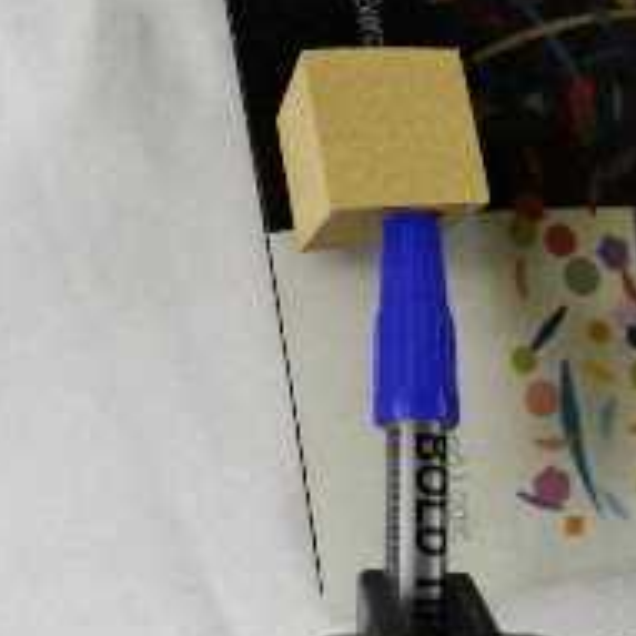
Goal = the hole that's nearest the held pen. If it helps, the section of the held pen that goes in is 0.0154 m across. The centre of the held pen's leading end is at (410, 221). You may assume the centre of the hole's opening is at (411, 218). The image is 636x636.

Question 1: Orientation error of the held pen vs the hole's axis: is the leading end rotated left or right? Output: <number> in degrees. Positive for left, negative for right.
-6

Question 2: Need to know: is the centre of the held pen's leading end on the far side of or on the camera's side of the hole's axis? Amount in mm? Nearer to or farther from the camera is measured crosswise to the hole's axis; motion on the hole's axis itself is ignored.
Unclear from this view: somewhere between 6 mm to the camera's side and 10 mm to the far side. I'd look again from closer, or from another side.

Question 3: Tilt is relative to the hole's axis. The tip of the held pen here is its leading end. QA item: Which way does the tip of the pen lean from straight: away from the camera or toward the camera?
The tip leans 13° away from the camera.
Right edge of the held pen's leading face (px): (439, 220)
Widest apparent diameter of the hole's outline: 69 px
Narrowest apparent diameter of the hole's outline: 15 px
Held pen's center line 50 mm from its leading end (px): (416, 425)
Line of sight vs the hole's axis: 77°
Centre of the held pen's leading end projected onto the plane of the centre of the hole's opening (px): (409, 215)
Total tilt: 15°
